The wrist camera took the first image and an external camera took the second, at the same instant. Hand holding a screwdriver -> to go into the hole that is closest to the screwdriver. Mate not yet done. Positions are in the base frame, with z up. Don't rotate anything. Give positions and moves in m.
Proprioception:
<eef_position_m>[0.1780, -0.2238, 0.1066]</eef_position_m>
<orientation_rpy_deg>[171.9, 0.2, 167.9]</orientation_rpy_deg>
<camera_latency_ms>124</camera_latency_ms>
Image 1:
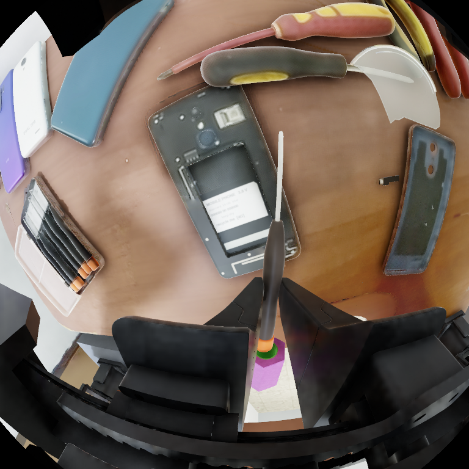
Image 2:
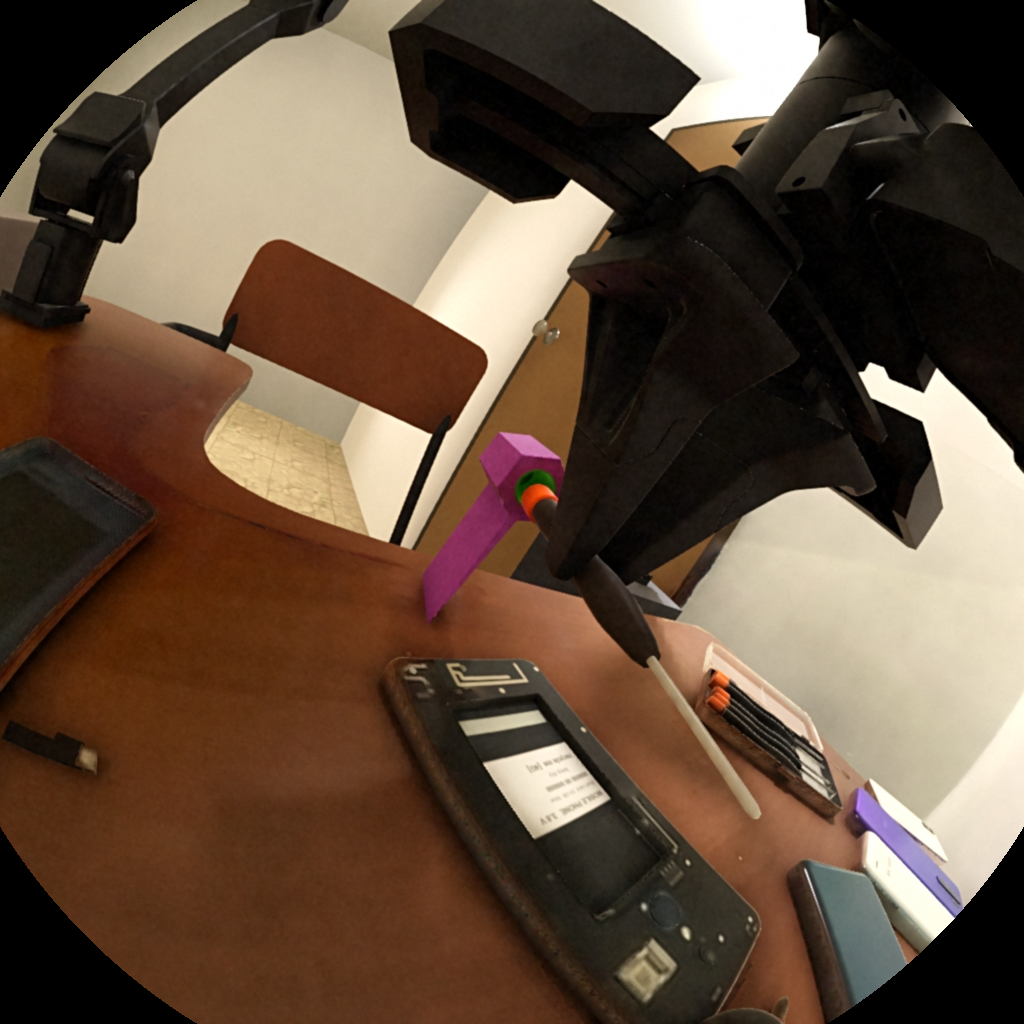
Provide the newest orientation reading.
[171.9, 0.2, 167.9]
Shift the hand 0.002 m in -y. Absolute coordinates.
[0.1780, -0.2258, 0.1066]
